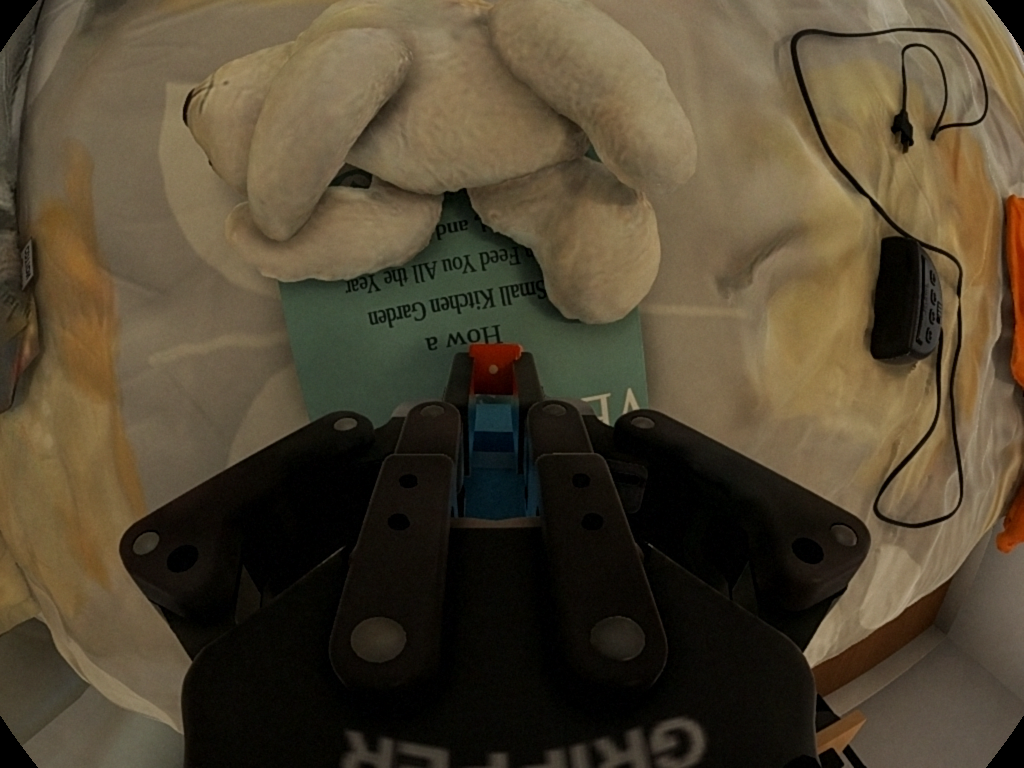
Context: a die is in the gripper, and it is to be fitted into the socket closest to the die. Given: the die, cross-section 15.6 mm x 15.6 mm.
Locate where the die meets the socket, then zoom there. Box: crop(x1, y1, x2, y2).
crop(410, 310, 590, 490)
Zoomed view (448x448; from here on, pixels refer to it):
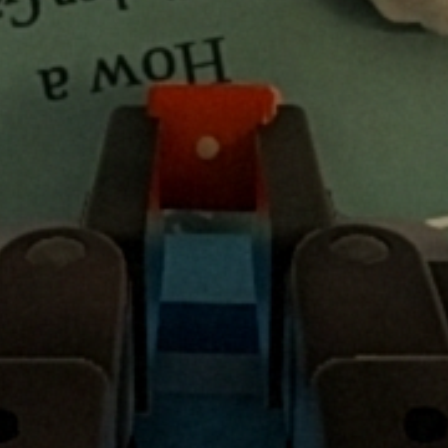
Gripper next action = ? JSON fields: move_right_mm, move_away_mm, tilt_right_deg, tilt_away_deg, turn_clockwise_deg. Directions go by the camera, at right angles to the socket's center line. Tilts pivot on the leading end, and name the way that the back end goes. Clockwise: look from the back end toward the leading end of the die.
{"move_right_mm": 0.4, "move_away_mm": -0.1, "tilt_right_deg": 0, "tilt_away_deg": -7, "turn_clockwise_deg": -7}
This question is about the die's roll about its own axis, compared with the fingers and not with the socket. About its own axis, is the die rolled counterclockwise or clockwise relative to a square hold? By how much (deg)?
Clockwise, 9°
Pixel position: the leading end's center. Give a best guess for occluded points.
(215, 207)
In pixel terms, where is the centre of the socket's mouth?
(215, 326)
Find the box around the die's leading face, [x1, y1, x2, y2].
[143, 201, 280, 214]
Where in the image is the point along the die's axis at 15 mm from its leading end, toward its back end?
(217, 89)
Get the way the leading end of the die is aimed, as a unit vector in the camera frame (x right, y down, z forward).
[-0.02, 1.00, 0.06]
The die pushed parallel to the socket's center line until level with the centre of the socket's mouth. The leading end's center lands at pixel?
(212, 326)
